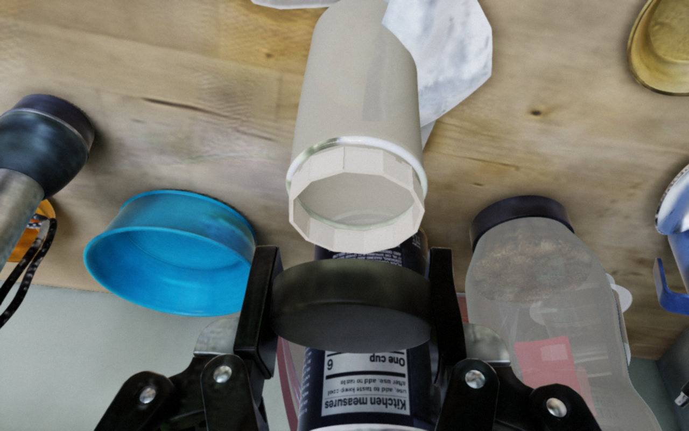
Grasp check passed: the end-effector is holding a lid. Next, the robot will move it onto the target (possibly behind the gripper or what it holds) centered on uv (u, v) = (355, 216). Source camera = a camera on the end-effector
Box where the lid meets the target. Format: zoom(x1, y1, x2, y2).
zoom(220, 110, 460, 350)
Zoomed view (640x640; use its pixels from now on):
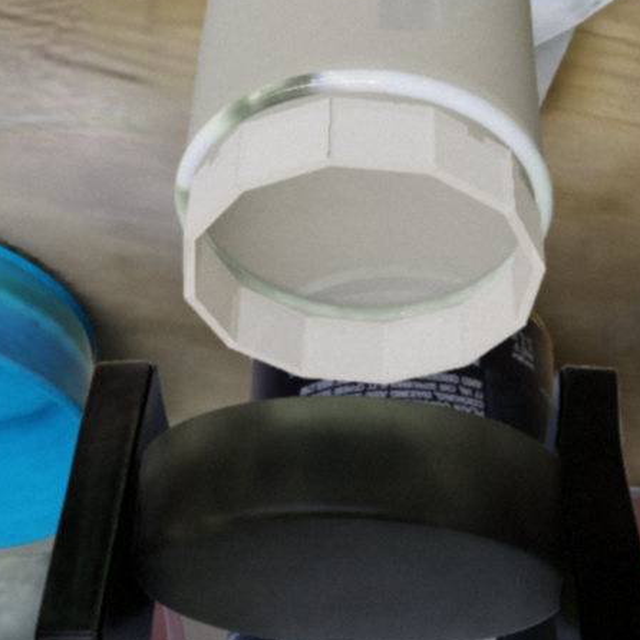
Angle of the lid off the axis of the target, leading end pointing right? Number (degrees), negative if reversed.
0
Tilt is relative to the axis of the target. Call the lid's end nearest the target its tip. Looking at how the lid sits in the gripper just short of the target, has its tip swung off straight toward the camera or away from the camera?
Its tip has swung 7° toward the camera.
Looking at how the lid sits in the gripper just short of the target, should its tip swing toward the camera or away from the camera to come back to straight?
Its tip should swing 7° away from the camera.
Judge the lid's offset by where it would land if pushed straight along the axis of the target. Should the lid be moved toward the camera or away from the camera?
toward the camera
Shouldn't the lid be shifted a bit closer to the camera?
Yes
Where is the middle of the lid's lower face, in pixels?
[353, 483]
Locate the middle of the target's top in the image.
[360, 283]
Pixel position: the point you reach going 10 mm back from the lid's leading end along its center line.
[350, 565]
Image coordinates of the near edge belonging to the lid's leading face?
[355, 390]
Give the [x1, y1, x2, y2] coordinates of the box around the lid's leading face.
[140, 392, 568, 552]
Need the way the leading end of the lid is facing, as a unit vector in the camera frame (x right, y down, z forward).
[0.03, -0.86, 0.52]
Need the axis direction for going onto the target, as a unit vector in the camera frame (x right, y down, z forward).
[0.04, -0.79, 0.62]
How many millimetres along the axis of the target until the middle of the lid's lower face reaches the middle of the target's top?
21.5 mm
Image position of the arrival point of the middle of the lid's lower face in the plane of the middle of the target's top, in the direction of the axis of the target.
[357, 337]
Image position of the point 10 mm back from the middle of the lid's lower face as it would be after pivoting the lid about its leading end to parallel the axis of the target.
[350, 561]
